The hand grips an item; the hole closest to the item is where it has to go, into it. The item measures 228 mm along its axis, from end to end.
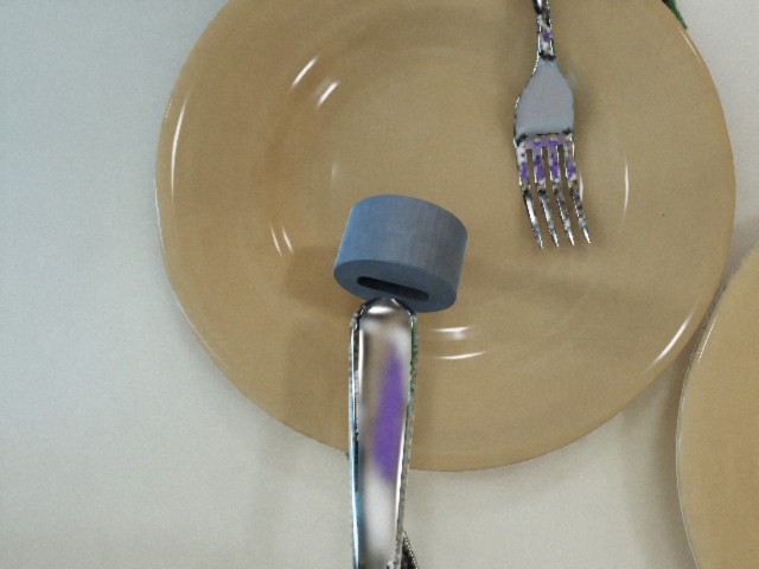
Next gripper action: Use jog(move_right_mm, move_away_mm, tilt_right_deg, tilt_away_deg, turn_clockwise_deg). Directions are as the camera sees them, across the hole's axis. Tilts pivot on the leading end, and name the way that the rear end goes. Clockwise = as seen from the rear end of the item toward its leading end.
jog(1.3, 5.9, -11, -3, 0)
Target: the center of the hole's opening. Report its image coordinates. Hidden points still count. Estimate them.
[393, 288]
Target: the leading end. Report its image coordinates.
[386, 299]
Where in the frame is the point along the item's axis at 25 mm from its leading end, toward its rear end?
[382, 390]
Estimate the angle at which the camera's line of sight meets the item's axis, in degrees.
74
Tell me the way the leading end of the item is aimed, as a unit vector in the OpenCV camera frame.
[0.04, -0.95, 0.31]
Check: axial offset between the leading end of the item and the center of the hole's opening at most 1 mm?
No
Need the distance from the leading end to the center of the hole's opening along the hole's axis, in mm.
6.0
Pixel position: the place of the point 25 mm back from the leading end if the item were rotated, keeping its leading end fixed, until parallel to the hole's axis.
[364, 387]
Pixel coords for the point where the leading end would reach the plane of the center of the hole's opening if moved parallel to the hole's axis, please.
[390, 280]
